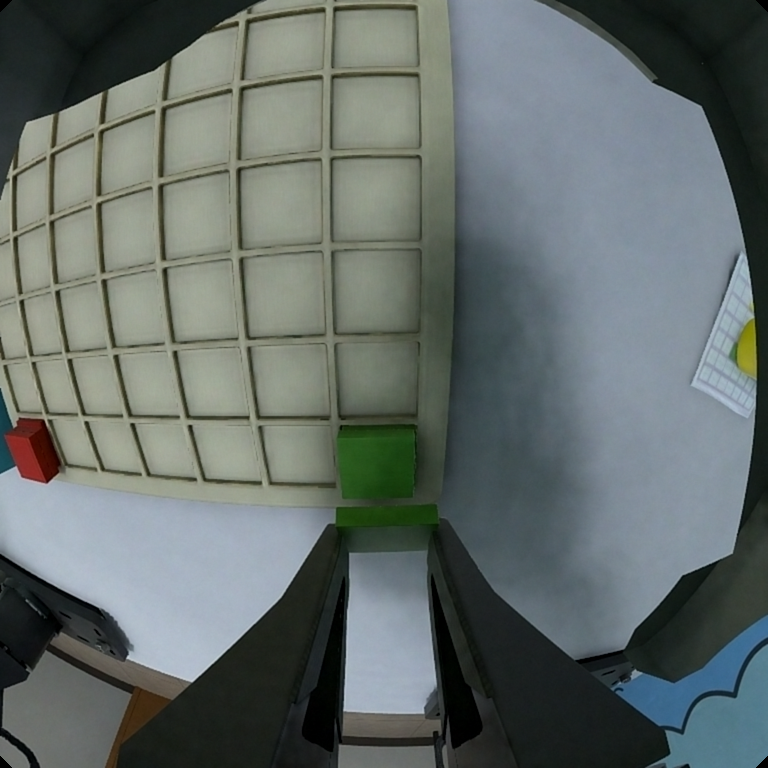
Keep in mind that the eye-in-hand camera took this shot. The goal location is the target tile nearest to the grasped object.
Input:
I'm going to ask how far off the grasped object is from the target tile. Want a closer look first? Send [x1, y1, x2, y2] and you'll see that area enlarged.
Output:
[270, 390, 470, 590]
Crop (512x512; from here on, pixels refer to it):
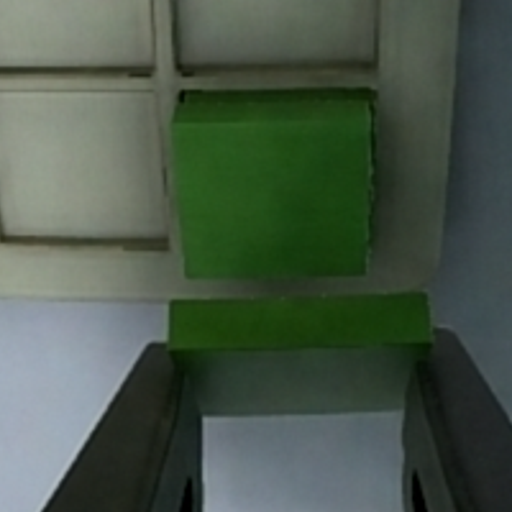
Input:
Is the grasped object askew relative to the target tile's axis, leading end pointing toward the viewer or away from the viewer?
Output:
toward
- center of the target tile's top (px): [273, 205]
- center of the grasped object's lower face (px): [299, 339]
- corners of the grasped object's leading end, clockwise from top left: [168, 298], [429, 290], [404, 368], [193, 375]
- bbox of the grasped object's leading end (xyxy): [168, 290, 429, 375]
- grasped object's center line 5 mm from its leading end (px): [300, 383]
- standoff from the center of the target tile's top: 25.8 mm
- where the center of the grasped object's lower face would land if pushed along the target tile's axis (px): [294, 204]
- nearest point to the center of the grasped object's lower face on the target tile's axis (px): [272, 339]
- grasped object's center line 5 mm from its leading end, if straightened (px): [300, 371]
